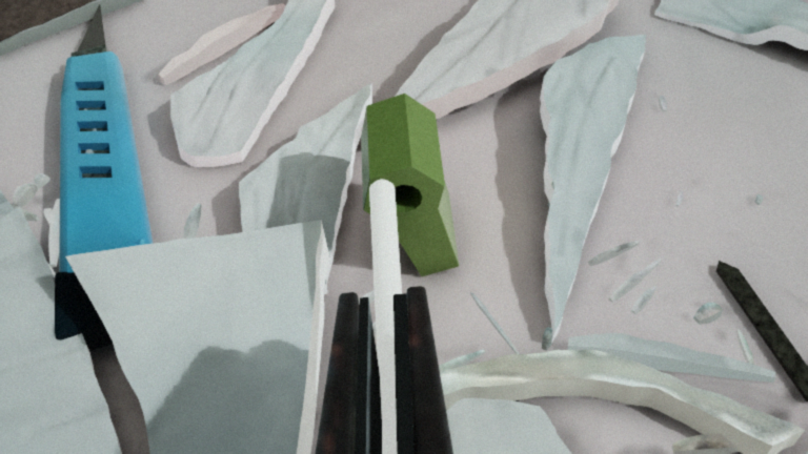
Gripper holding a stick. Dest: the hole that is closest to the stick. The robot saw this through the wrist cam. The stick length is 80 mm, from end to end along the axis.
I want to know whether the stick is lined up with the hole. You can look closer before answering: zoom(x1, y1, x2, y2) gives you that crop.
zoom(280, 80, 510, 310)
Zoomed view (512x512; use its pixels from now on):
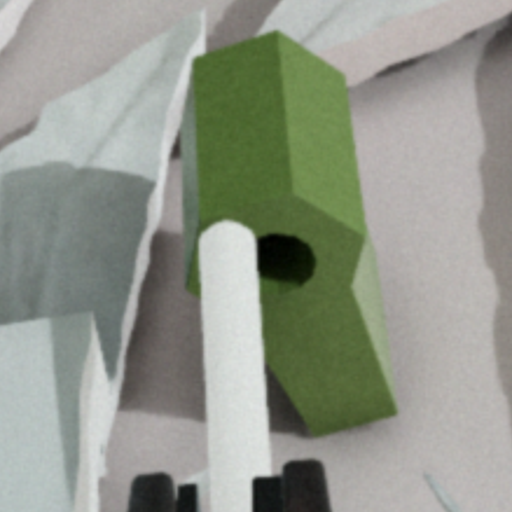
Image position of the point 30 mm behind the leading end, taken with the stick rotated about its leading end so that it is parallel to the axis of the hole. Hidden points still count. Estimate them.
(236, 407)
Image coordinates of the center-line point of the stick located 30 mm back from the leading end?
(238, 442)
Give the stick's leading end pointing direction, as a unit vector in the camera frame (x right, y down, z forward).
[-0.06, -0.84, 0.53]
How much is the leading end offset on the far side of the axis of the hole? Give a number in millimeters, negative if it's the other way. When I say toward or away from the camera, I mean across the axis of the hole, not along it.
-11.6
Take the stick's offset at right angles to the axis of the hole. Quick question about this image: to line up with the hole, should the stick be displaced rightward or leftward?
It should be displaced rightward.
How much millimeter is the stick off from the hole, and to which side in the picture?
5.9 mm to the left
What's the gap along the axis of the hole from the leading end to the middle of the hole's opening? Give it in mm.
5.7 mm
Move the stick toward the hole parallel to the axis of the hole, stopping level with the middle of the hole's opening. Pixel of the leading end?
(224, 200)
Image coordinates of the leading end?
(226, 230)
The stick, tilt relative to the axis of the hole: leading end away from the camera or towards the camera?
Towards
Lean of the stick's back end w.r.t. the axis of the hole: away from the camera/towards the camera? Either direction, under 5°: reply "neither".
Away
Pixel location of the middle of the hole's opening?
(275, 264)
